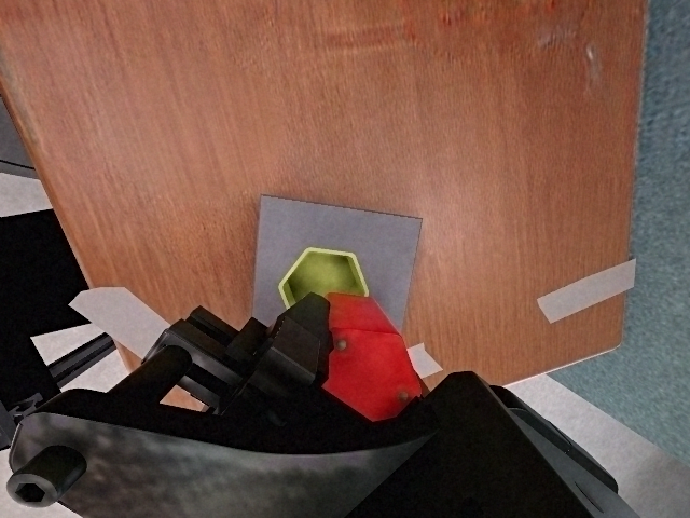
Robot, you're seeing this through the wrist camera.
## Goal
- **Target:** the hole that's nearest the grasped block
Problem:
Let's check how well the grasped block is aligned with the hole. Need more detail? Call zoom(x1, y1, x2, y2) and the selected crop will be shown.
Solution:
zoom(230, 200, 480, 450)
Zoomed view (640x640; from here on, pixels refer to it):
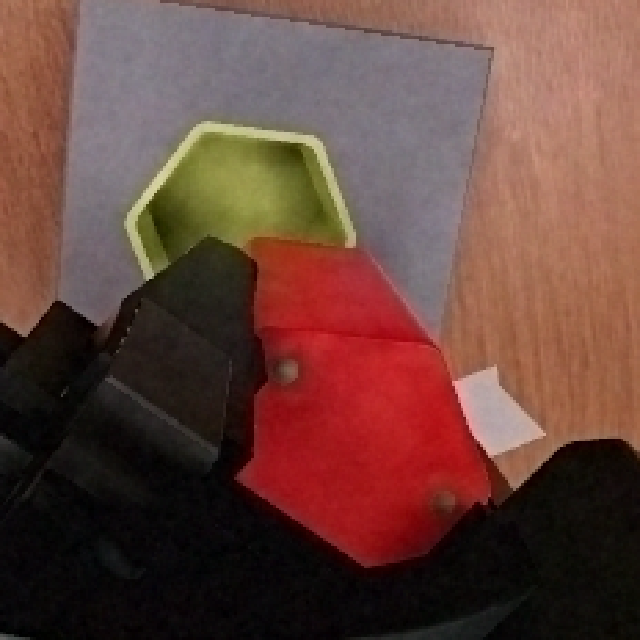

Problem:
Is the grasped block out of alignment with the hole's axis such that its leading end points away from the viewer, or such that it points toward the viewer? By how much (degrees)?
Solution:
Away, 4°

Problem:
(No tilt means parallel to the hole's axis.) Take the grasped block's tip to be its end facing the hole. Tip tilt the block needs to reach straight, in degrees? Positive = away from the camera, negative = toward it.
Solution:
-4°

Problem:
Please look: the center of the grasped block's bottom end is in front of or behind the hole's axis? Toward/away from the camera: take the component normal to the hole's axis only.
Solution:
Behind

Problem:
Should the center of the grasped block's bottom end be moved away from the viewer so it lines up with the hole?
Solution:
No

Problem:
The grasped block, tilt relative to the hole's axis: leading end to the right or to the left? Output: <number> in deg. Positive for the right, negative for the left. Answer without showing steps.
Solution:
4

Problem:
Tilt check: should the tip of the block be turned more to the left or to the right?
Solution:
left
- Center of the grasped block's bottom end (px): [291, 341]
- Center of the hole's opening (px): [242, 232]
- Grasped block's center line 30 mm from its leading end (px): [310, 439]
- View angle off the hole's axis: 19°
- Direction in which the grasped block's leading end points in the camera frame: [-0.09, -0.13, 0.99]
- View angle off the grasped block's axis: 26°
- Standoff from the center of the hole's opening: 17 mm
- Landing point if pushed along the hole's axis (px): [278, 303]
